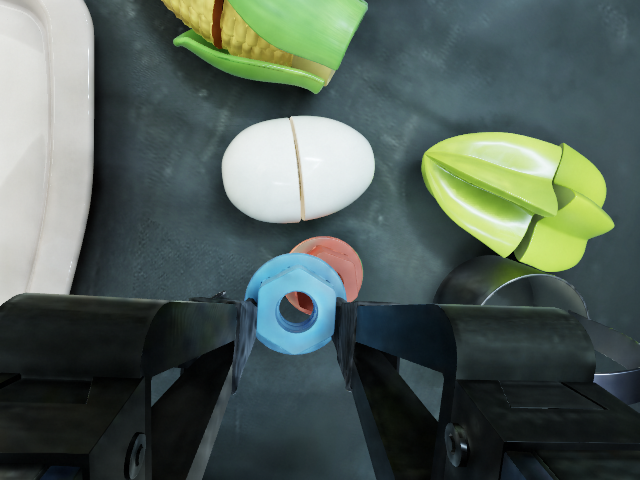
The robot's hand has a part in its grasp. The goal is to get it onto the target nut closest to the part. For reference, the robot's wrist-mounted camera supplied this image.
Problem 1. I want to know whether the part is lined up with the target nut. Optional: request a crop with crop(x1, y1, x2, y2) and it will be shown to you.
crop(190, 170, 400, 380)
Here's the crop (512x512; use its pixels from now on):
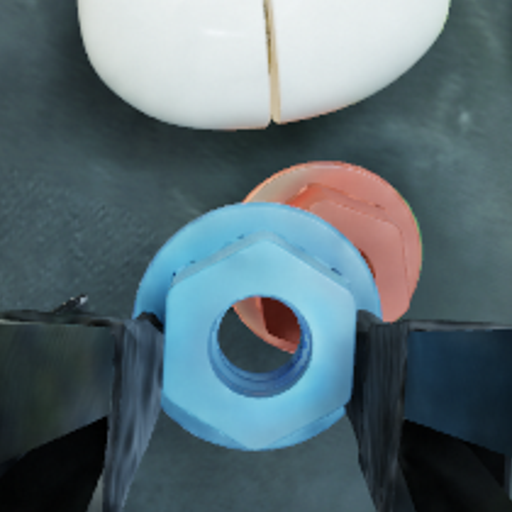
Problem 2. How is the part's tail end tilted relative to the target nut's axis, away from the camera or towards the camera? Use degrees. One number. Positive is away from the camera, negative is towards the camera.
-9
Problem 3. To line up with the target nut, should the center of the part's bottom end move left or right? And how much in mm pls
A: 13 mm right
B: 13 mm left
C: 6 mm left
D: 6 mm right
A
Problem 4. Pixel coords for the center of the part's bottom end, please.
(258, 324)
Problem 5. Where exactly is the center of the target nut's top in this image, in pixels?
(334, 281)
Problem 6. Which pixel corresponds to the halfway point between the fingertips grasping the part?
(257, 348)
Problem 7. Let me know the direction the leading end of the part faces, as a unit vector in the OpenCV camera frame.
[-0.08, -0.04, 1.00]
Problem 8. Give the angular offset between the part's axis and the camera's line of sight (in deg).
12°
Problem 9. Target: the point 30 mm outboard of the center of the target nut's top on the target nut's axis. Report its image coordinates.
(373, 353)
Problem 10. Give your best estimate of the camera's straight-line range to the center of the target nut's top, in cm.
14.8 cm
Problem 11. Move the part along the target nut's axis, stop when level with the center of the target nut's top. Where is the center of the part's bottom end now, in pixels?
(249, 287)
